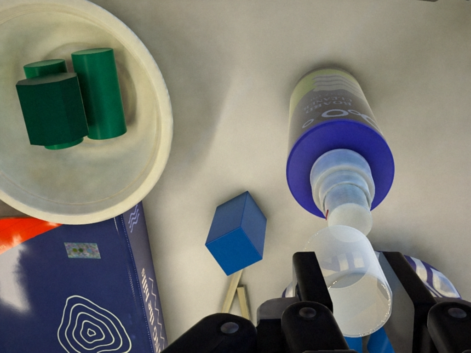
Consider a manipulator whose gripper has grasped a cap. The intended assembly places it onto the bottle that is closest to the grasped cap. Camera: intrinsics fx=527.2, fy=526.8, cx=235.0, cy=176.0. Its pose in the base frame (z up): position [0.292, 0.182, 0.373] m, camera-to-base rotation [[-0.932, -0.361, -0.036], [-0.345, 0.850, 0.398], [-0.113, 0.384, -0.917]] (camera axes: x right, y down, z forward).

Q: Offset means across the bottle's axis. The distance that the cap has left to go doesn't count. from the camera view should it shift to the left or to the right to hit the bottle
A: to the right
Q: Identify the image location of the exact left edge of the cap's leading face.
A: [302, 264]
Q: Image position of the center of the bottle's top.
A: [349, 223]
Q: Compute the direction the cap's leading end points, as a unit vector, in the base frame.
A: [0.06, 0.13, -0.99]
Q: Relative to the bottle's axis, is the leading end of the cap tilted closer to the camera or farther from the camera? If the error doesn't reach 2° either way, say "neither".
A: Farther
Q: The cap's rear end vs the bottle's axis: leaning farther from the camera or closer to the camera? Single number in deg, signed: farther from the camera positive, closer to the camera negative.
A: -5
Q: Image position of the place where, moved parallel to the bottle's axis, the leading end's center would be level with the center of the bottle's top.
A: [333, 224]
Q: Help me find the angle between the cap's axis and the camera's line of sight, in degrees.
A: 27°
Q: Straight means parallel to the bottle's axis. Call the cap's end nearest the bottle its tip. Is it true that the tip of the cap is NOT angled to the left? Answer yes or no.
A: no
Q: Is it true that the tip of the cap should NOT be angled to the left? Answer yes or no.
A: yes
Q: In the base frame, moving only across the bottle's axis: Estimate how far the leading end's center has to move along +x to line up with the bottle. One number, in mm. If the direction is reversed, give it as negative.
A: -5.5
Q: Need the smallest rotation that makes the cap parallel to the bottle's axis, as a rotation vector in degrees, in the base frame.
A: [-8, 3, 0]
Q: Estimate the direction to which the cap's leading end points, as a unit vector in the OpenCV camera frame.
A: [0.01, -0.29, 0.96]
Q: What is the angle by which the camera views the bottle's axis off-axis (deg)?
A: 28°
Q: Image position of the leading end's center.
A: [337, 258]
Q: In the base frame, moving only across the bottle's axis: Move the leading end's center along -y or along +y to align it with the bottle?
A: -y
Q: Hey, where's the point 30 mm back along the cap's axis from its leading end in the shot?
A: [355, 303]
